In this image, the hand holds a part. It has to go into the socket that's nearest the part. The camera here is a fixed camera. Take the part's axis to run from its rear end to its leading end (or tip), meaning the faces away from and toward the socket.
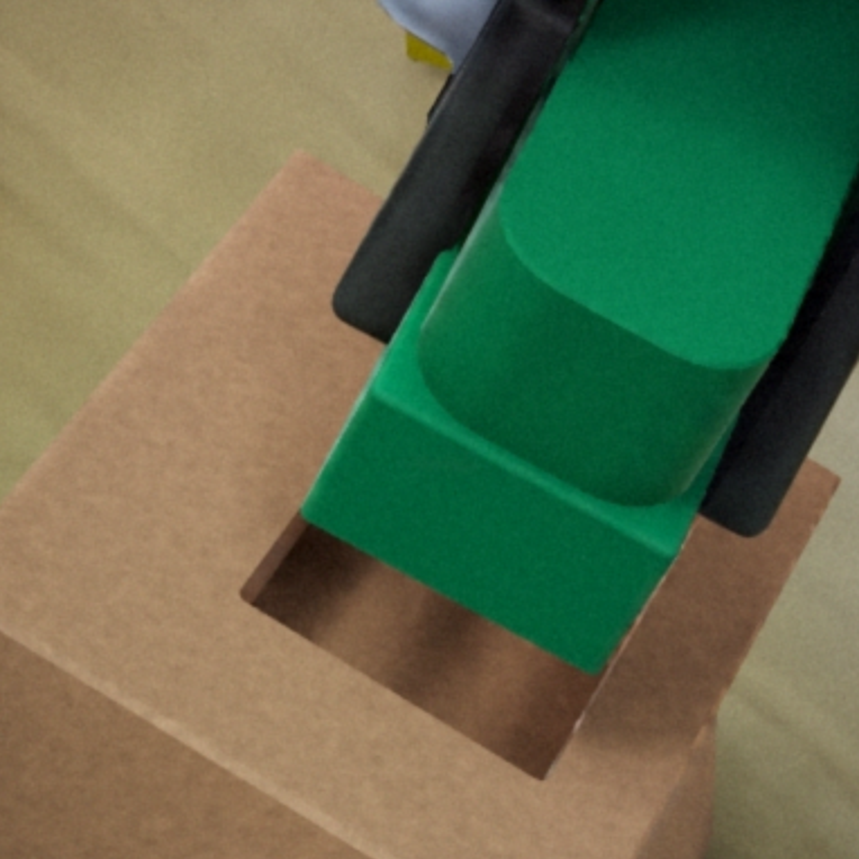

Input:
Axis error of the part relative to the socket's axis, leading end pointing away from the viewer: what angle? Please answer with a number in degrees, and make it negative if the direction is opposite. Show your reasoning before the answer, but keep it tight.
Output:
If it were straight, the part would be seen about 59° from end-on
It's seen about 46° from end-on
Its rear end leans 59 - 46 = 13° toward the viewer, so its leading end points away from the viewer
Answer: 13

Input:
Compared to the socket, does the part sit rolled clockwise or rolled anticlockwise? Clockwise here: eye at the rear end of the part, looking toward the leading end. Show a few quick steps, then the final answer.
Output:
Across its leading end, its midline runs from (408, 301) to (695, 458)
Matched to the socket, that would run from (413, 292) to (690, 467)
So it's rolled about 5° anticlockwise
Answer: Anticlockwise

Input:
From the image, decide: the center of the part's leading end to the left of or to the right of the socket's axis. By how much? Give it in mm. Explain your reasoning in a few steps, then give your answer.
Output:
Leading end at (552, 379), socket at (494, 530)
Gap along the axis ≈ 19.4 mm
Pushed straight in, it lands at (465, 528)
Its miss has a component of 26.6 px to the left
Scale that way ≈ 10.31 px/mm
Offset = 26.6 / 10.31 = 2.6 mm
Answer: 2.6 mm left

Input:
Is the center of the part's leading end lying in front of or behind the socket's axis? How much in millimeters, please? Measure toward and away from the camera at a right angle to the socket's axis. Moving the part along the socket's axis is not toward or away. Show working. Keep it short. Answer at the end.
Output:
Leading end at (552, 379), socket at (494, 530)
Gap along the axis ≈ 19.4 mm
Pushed straight in, it lands at (465, 528)
Its miss has a component of 12.7 px toward the viewer
Scale that way ≈ 5.57 px/mm
Offset = 12.7 / 5.57 = 2.3 mm
Answer: 2.3 mm in front

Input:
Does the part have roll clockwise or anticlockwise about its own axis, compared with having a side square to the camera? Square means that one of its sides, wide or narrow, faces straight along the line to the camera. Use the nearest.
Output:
Anticlockwise
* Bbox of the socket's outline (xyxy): [235, 302, 727, 784]
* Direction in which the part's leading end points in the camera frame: [-0.37, 0.60, 0.71]
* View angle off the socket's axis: 57 degrees
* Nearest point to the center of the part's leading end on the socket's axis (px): (581, 383)
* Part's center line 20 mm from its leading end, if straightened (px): (645, 220)
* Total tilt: 13 degrees
